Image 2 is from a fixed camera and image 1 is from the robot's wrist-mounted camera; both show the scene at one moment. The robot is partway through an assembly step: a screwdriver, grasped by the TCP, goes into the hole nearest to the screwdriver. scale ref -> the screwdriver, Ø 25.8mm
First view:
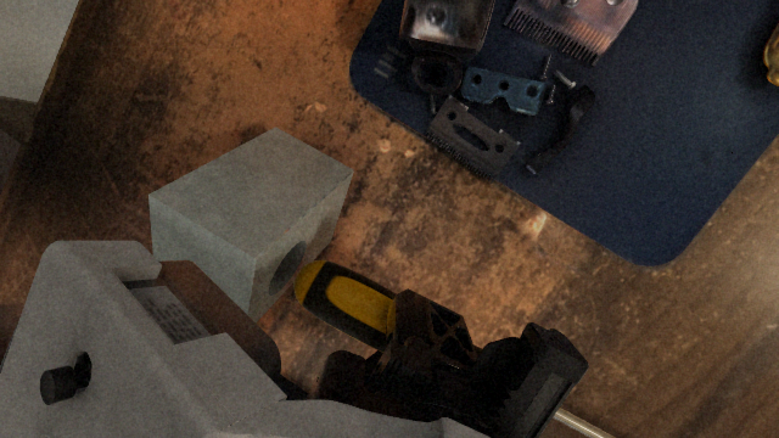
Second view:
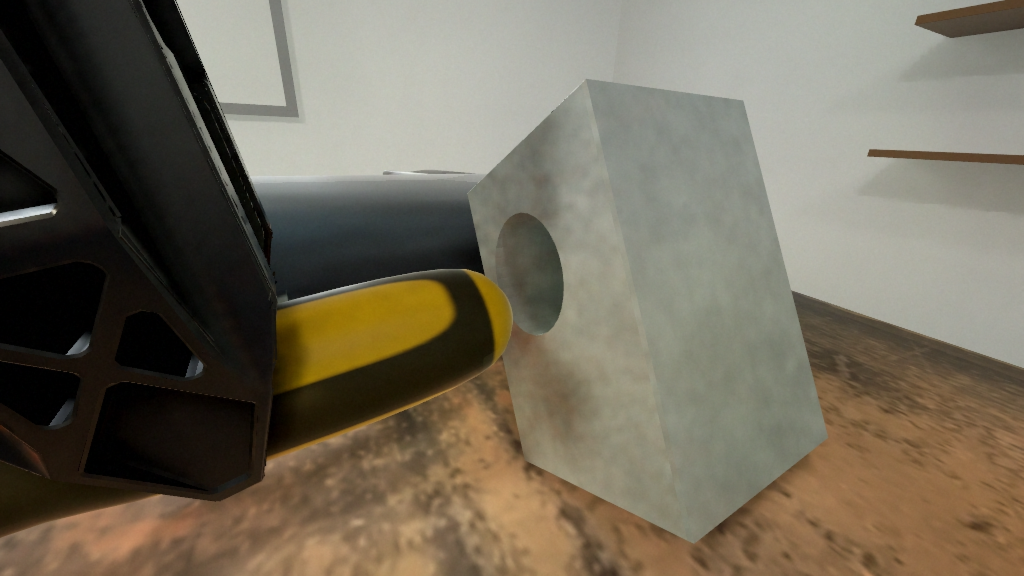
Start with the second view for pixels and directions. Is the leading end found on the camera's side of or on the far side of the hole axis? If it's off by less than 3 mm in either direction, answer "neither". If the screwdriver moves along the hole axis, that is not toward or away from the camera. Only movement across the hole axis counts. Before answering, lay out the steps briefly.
The second view: leading end at (505, 308), hole at (525, 275)
The first view: leading end at (297, 273), hole at (288, 267)
Let g be the gap along the axis, d the offset away from the second view's camera, and s the offset downward in the second view
s ≈ 6.3 mm
In the second view it looks 5.8 mm out along the axis: 0.85 g + 0.53 d - 0.02 s = 5.8
In the first view it looks 0.0 mm across the axis (down is positive): 0.64 d - 0.76 s = 0.0
Solving: g = 2.3 mm, d = 7.5 mm
Answer: far side
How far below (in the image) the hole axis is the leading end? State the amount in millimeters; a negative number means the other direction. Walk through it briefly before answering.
Leading end at (505, 308), hole at (525, 275)
Gap along the axis ≈ 2.3 mm
Pushed straight in, it lands at (513, 306)
Its miss has a component of 28.3 px down in the image
Scale that way ≈ 4.47 px/mm
Offset = 28.3 / 4.47 = 6.3 mm
Answer: 6.3
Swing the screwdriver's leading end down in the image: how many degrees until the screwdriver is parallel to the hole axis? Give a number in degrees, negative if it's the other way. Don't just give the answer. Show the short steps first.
Leading end at (505, 308)
30 mm back along its center line: (371, 349)
If it were straight, that would be at (369, 337)
The difference has a component of 12.2 px down in the image
At about 5.22 px/mm, that's 12.2 / 5.22 = 2.3 mm
Its tail end leans asin(2.3 / 30) = 4° that way, so its leading end points up in the image
Answer: 4
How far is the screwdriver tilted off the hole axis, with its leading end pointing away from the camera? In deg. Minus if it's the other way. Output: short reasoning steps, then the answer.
If it were straight, the screwdriver would be seen about 62° from end-on
It's seen about 64° from end-on
Its tail end leans 64 - 62 = 2° away from the camera, so its leading end points towards the camera
Answer: -2
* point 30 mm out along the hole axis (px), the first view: (349, 304)
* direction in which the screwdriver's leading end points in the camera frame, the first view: [-0.88, -0.47, 0.03]
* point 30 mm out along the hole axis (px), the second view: (382, 300)
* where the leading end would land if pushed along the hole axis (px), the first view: (293, 270)
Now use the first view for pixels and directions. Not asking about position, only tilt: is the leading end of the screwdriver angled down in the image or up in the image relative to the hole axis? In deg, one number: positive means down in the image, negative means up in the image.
2
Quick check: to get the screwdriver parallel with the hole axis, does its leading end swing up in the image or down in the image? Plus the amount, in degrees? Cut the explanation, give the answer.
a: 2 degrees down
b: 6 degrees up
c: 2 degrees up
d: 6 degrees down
c
